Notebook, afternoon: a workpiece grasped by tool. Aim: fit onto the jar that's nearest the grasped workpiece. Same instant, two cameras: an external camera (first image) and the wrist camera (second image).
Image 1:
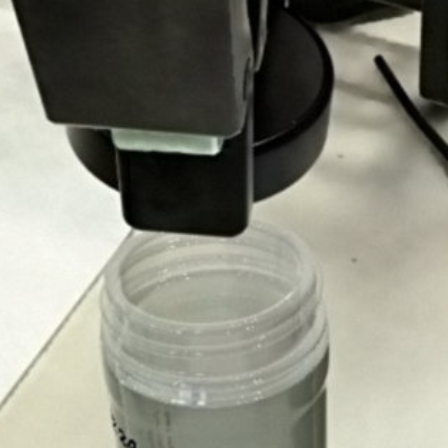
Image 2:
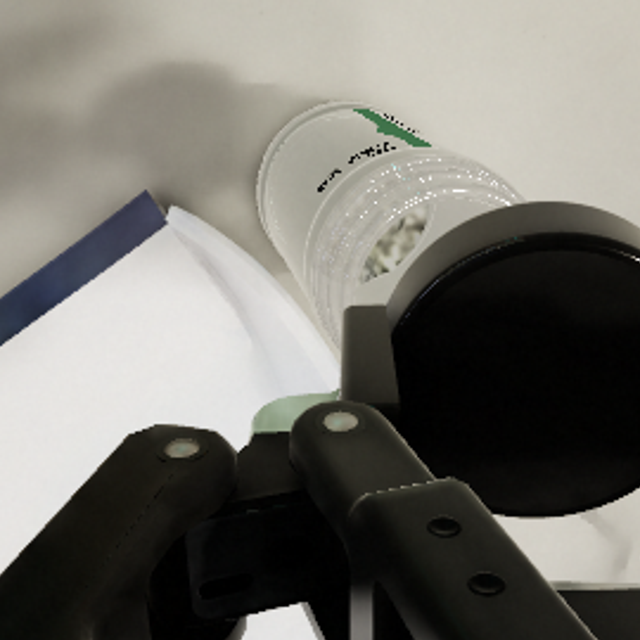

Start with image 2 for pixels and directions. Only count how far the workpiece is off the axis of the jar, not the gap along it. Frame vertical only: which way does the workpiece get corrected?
Toward the bottom
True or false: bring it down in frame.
True
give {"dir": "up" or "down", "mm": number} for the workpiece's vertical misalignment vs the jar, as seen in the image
{"dir": "up", "mm": 1}
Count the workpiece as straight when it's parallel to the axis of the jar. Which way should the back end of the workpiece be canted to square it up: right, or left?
It should be canted right.
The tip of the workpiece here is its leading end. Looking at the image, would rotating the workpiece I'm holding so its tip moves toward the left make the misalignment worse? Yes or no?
No
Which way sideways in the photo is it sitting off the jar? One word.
right
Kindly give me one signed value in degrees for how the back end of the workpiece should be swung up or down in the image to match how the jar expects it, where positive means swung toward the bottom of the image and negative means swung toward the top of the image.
-8.5°
